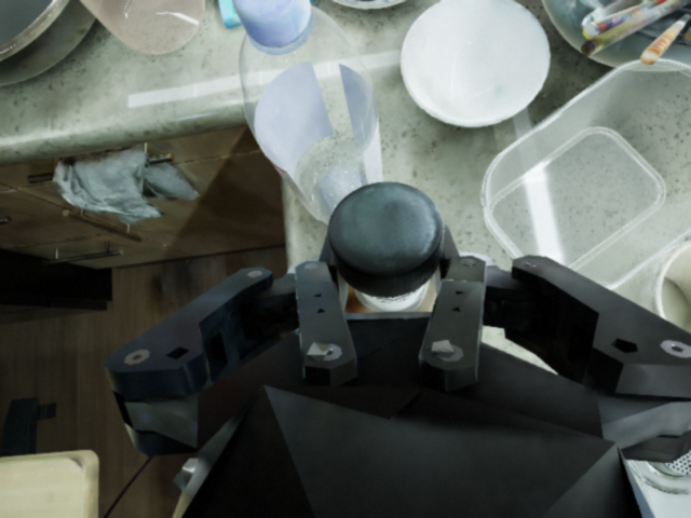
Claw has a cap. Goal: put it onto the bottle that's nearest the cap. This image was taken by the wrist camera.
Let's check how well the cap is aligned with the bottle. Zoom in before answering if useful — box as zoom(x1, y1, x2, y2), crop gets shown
zoom(290, 190, 450, 350)
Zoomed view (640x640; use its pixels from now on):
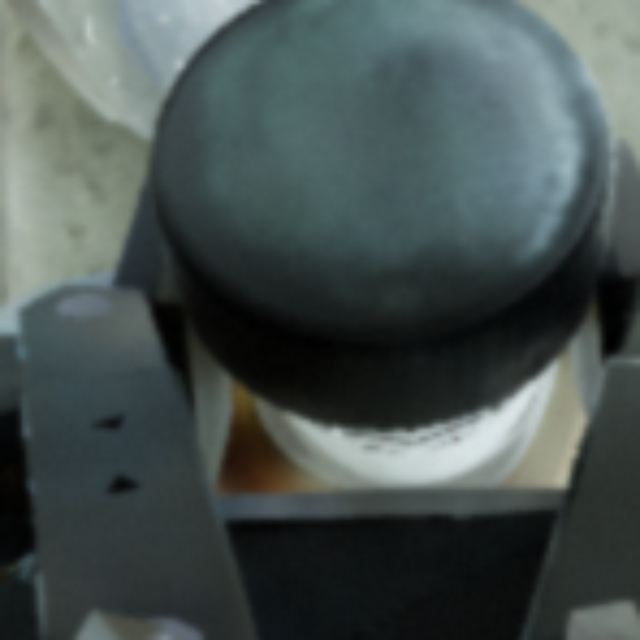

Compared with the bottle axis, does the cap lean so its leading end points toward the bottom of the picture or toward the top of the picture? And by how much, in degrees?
21.6° down

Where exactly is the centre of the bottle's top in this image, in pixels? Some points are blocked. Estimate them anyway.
(396, 286)

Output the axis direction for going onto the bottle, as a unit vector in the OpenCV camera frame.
[0.12, 0.17, 0.98]

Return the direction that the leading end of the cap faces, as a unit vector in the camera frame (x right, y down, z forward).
[0.13, 0.52, 0.85]

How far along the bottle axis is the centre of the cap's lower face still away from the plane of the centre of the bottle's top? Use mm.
Can't tell exactly when looking along the axis: probably 24 to 44 mm. A side view would help.

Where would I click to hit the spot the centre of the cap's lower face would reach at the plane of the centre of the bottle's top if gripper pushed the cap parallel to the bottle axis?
(389, 284)

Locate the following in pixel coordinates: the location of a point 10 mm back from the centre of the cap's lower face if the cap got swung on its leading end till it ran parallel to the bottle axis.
(382, 214)

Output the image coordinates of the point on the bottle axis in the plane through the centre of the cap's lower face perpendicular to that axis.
(392, 237)
